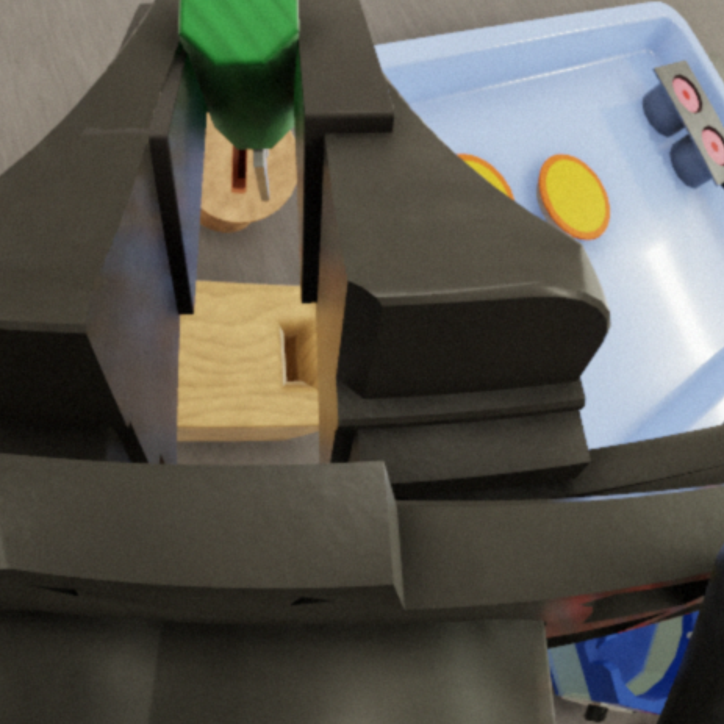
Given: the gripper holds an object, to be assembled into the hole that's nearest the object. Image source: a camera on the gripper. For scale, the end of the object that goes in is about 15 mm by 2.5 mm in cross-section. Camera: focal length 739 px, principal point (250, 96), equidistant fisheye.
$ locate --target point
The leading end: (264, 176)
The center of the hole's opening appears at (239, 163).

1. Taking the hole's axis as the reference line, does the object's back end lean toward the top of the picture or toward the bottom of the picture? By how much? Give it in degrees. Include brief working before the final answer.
Leading end at (264, 176)
50 mm back along its center line: (258, 136)
If it were straight, that would be at (262, 195)
The difference has a component of 57.8 px toward the top of the picture
At about 4.4 px/mm, that's 57.8 / 4.4 = 13.1 mm
Its back end leans asin(13.1 / 50) = 15° that way, so its leading end points toward the bottom of the picture
Answer: 15° up
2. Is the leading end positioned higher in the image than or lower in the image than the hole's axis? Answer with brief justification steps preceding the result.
Leading end at (264, 176), hole at (239, 163)
Gap along the axis ≈ 29.0 mm
Pushed straight in, it lands at (265, 168)
Its miss has a component of 5.0 px toward the bottom of the picture
Scale that way ≈ 3.0 px/mm
Offset = 5.0 / 3.0 = 1.7 mm
Answer: lower
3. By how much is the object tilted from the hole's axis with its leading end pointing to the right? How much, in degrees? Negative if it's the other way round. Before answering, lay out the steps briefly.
Leading end at (264, 176)
50 mm back along its center line: (258, 136)
If it were straight, that would be at (262, 195)
The difference has a component of 4.1 px to the left
At about 4.41 px/mm, that's 4.1 / 4.41 = 0.9 mm
Its back end leans asin(0.9 / 50) = 1° that way, so its leading end points to the right
Answer: 1
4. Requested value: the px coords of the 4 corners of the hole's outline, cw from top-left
(233, 138), (246, 138), (245, 188), (232, 188)
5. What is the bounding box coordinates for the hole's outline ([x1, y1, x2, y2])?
[232, 138, 246, 188]
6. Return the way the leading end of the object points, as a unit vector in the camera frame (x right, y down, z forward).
[0.05, 0.28, 0.96]
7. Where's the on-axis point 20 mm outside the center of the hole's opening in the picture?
(236, 168)
